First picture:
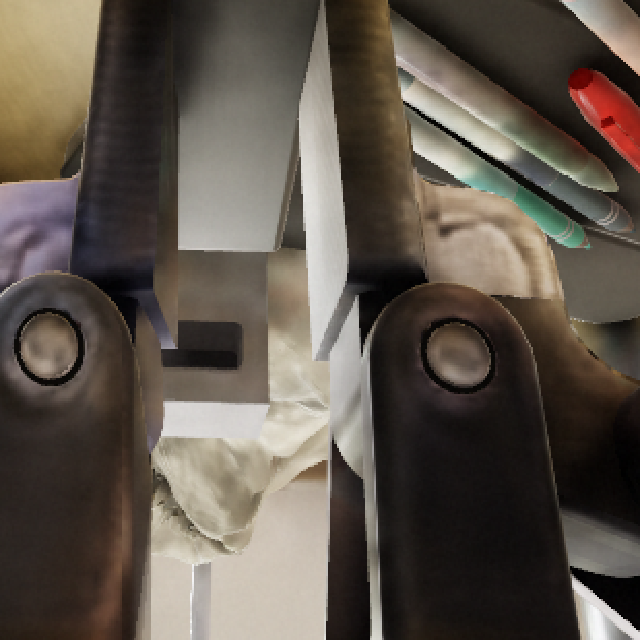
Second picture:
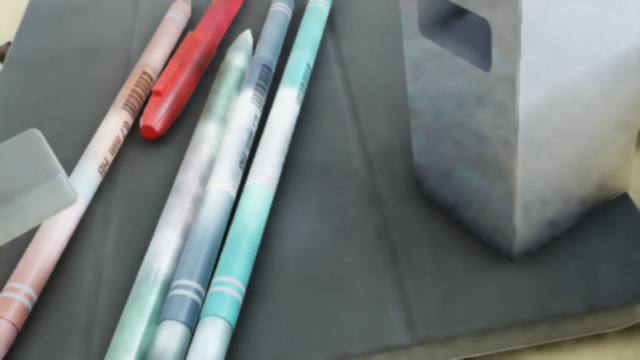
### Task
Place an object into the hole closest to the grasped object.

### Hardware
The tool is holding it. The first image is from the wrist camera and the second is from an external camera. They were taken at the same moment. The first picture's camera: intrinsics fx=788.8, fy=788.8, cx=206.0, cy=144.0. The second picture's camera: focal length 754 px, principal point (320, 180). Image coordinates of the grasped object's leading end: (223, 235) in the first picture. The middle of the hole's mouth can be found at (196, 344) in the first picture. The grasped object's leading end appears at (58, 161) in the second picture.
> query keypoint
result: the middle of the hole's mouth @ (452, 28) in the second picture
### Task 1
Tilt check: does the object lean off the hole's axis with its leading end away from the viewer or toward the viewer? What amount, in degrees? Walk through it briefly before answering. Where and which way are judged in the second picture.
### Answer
If it were straight, the object would be seen about 87° from end-on
It's seen about 90° from end-on
Its back end leans 90 - 87 = 3° away from the viewer, so its leading end points toward the viewer
Answer: 3° toward

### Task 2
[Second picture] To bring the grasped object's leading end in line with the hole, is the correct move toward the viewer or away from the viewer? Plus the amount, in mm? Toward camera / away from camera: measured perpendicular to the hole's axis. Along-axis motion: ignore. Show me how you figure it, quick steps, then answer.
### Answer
The second picture: leading end at (58, 161), hole at (452, 28)
The first picture: leading end at (223, 235), hole at (196, 344)
Let g be the gap along the axis, d the offset away from the second picture's camera, and s the offset downward in the second picture
s ≈ -9.1 mm
In the second picture it looks 67.7 mm out along the axis: 0.84 g + 0.55 d + 0.02 s = 67.7
In the first picture it looks 4.1 mm across the axis (right is positive): 0.83 d - 0.56 s = 4.1
Solving: g = 81.6 mm, d = -1.2 mm
Answer: 1.2 mm away

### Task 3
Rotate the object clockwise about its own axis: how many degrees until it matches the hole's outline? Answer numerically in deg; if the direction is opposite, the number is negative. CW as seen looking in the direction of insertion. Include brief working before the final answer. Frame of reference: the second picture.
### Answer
Across its leading end, its midline runs from (49, 146) to (67, 176)
Matched to the hole, that would run from (49, 146) to (67, 176)
So it's rolled about 0°
Answer: 0
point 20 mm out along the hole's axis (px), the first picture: (197, 317)
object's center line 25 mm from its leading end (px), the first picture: (232, 143)
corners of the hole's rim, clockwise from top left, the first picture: (152, 319), (242, 322), (242, 369), (149, 366)
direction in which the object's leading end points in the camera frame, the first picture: [-0.03, 0.60, 0.80]
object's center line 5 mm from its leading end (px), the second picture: (31, 176)
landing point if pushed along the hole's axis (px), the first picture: (212, 376)

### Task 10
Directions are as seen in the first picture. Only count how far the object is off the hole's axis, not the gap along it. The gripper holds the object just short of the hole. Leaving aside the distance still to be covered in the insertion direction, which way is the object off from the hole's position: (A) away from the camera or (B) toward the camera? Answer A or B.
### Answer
B

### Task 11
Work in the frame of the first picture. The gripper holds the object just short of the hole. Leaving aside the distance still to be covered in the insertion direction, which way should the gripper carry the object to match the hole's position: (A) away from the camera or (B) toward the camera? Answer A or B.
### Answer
A
